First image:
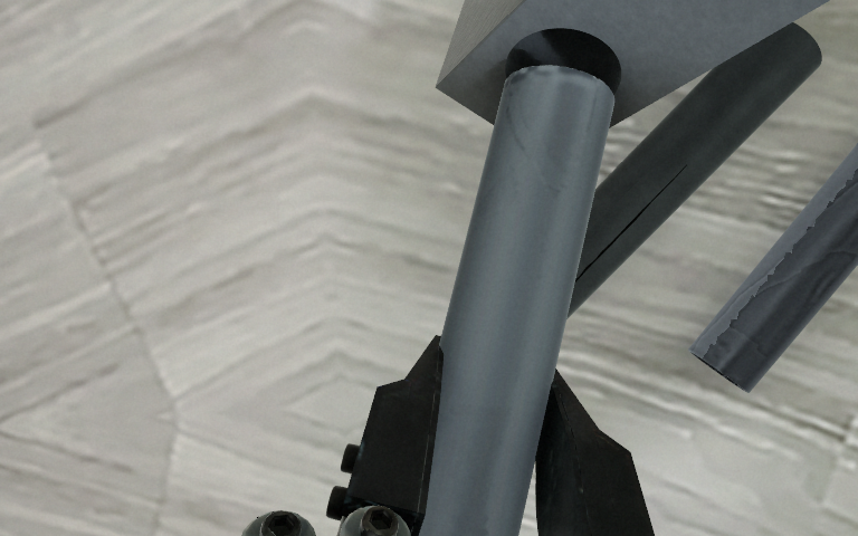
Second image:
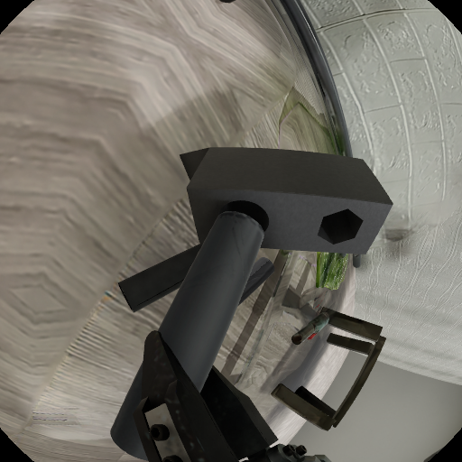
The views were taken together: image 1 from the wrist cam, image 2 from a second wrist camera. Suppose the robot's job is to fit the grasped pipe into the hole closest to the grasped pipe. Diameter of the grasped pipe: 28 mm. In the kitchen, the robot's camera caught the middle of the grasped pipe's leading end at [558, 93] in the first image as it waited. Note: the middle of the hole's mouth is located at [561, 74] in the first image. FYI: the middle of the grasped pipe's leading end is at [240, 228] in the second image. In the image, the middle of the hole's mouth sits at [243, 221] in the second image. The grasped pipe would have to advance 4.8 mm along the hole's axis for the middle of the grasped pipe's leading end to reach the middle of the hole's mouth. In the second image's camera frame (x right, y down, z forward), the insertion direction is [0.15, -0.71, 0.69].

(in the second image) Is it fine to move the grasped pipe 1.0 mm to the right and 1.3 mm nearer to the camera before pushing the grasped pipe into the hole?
No. Tilt the grasped pipe's tail end 12° to the right and 10° nearer to the camera, pivoting on its leading end. Then make that move, and push it straight in.
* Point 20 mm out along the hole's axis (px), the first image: [547, 136]
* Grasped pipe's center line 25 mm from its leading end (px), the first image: [536, 185]
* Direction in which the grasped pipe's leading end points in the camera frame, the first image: [0.25, -0.96, 0.14]
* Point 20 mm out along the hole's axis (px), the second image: [238, 248]
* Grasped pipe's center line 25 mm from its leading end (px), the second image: [222, 266]
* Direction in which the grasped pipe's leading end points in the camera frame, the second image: [0.37, -0.77, 0.53]
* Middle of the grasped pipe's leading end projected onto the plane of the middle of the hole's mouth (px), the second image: [241, 222]
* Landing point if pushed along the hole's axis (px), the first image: [561, 79]

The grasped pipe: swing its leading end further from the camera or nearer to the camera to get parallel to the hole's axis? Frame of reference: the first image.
Further

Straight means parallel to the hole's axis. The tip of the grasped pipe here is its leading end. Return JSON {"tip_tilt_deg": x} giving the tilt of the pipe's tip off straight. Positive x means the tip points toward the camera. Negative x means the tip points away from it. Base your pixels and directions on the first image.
{"tip_tilt_deg": 16}
